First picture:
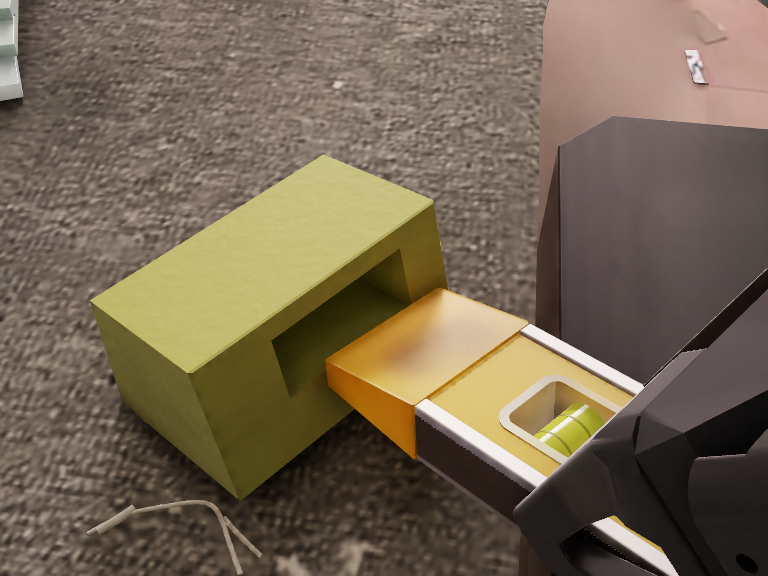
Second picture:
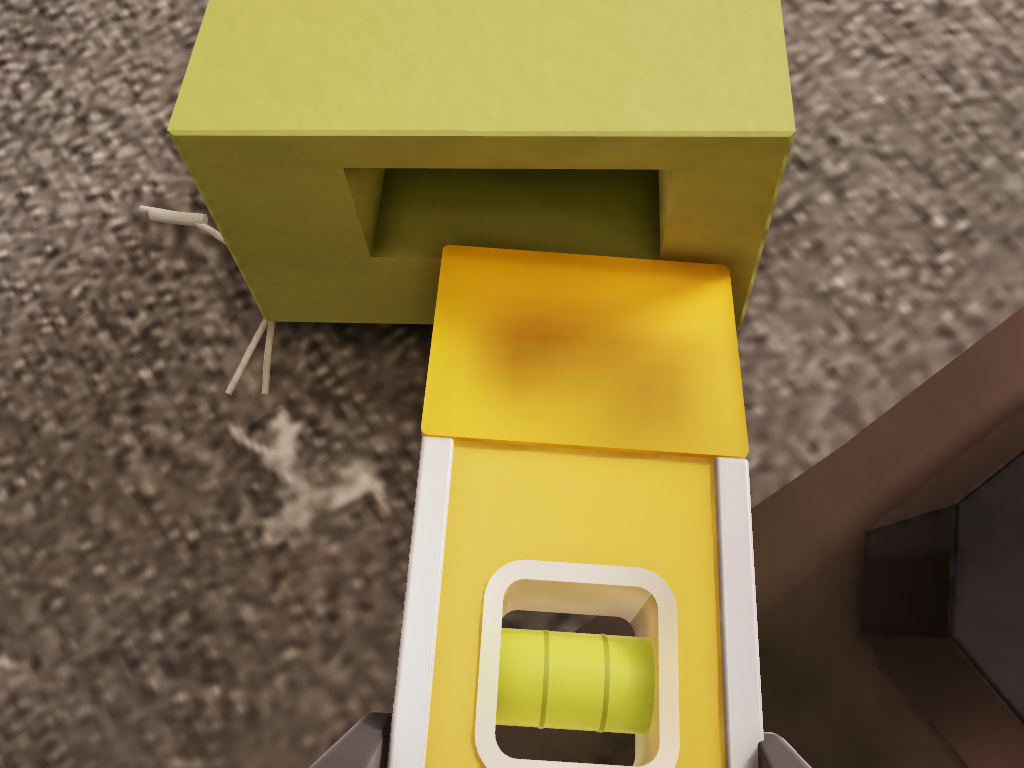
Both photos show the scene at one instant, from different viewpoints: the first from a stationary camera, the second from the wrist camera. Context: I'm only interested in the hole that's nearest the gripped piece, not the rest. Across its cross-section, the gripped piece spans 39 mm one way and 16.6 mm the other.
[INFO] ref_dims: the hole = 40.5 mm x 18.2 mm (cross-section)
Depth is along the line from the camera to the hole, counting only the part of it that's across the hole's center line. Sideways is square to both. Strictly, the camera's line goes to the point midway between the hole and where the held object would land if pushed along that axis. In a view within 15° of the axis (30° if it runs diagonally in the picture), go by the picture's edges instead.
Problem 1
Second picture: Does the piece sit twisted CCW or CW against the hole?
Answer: It sits twisted 6° CW.
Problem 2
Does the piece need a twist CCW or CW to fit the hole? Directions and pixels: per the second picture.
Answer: It needs a 6° twist CCW.
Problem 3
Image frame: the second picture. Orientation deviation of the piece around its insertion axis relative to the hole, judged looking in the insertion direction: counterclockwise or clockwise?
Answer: clockwise
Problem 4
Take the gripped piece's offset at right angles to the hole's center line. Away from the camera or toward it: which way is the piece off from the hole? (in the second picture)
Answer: away
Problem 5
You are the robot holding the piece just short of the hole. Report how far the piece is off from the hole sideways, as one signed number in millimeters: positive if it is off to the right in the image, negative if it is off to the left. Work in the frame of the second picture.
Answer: +10 mm
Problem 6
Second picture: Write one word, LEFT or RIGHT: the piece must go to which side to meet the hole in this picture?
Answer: LEFT
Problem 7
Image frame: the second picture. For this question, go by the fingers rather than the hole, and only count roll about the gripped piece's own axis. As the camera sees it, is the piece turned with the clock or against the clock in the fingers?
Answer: with
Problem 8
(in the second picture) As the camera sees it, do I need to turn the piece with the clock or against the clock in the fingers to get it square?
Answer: against
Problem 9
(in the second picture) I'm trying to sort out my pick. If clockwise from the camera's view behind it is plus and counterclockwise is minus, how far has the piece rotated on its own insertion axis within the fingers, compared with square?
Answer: 5°
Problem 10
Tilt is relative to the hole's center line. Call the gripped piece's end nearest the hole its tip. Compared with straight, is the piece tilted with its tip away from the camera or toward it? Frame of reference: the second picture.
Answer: It's tilted with its tip toward the camera.
